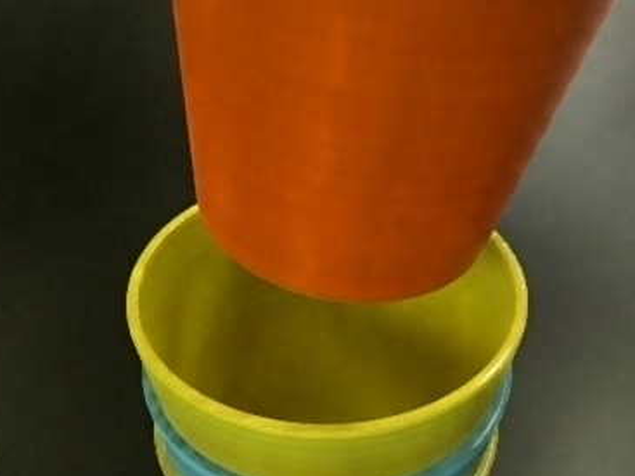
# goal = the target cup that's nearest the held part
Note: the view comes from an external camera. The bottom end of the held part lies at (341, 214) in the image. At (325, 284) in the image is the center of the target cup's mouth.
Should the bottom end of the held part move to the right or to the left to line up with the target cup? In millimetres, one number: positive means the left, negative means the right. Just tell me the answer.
2.9
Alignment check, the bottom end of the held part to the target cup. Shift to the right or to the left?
left
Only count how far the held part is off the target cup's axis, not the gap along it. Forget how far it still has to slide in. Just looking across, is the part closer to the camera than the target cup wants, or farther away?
farther away
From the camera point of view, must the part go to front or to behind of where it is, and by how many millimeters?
To front, 6.1 mm
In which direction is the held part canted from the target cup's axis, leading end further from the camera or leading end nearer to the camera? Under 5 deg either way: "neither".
neither
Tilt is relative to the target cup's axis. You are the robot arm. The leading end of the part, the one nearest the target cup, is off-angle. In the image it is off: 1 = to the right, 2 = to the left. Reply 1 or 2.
2
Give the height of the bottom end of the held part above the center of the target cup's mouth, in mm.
12.2 mm
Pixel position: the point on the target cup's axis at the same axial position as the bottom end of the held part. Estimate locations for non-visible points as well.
(325, 233)
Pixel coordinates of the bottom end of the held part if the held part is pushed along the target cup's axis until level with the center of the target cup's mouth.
(340, 264)
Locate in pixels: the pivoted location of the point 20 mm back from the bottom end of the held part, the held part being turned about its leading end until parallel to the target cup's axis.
(342, 118)
